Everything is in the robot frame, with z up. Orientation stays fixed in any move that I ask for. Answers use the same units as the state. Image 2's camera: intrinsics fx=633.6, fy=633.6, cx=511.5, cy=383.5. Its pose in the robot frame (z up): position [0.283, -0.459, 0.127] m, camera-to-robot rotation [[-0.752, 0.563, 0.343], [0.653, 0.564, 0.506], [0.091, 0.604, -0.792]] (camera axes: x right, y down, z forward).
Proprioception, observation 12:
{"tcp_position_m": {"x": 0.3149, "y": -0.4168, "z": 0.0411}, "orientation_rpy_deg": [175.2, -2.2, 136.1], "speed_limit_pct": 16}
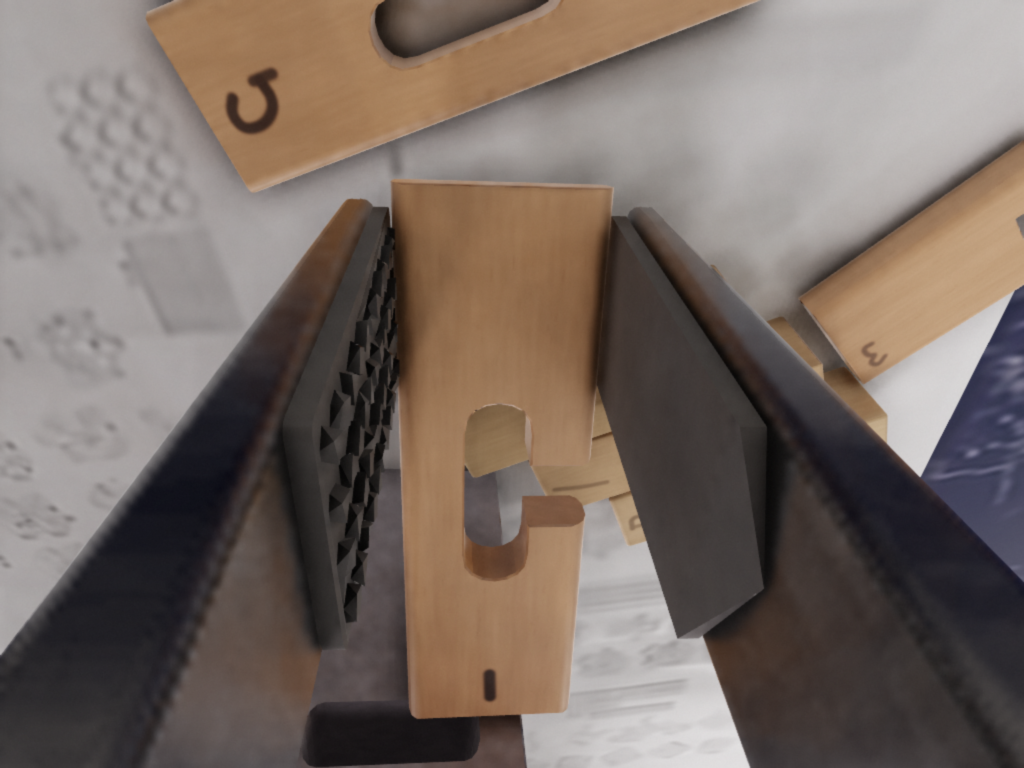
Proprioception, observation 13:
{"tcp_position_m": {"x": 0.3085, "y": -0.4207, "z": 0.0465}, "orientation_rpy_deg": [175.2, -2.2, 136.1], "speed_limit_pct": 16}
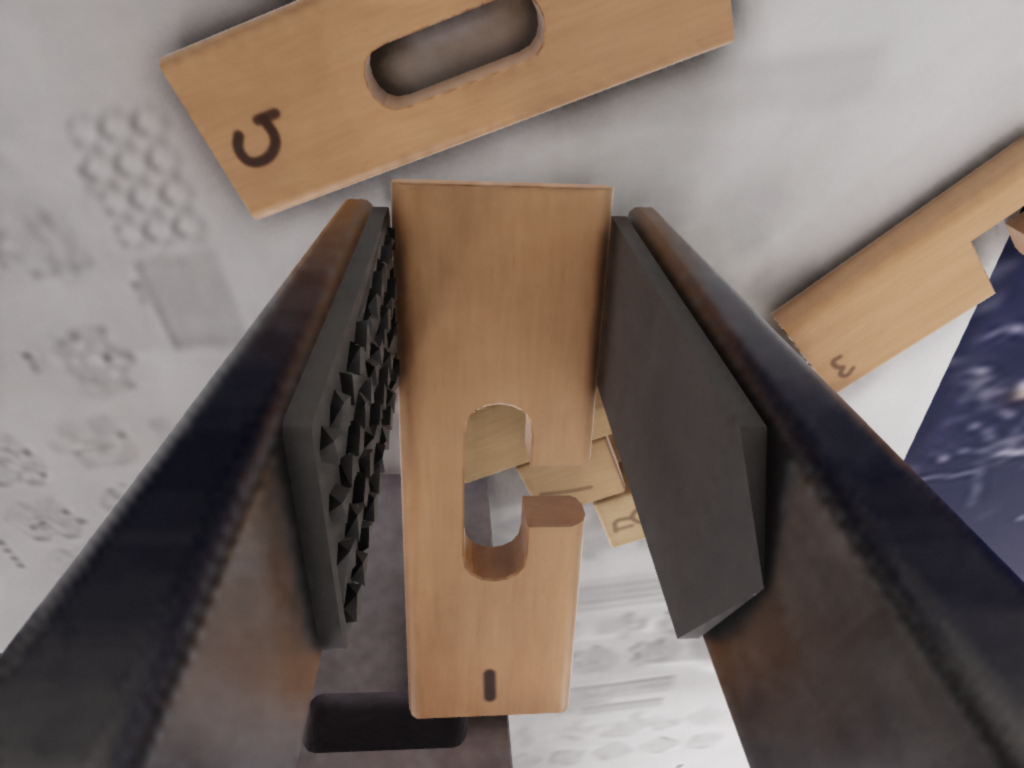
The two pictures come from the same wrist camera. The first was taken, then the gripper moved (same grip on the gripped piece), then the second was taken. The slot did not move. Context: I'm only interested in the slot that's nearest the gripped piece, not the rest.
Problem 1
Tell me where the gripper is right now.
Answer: {"x": 0.3085, "y": -0.4207, "z": 0.0465}

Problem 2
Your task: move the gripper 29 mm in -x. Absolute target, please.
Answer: {"x": 0.2795, "y": -0.4207, "z": 0.0465}
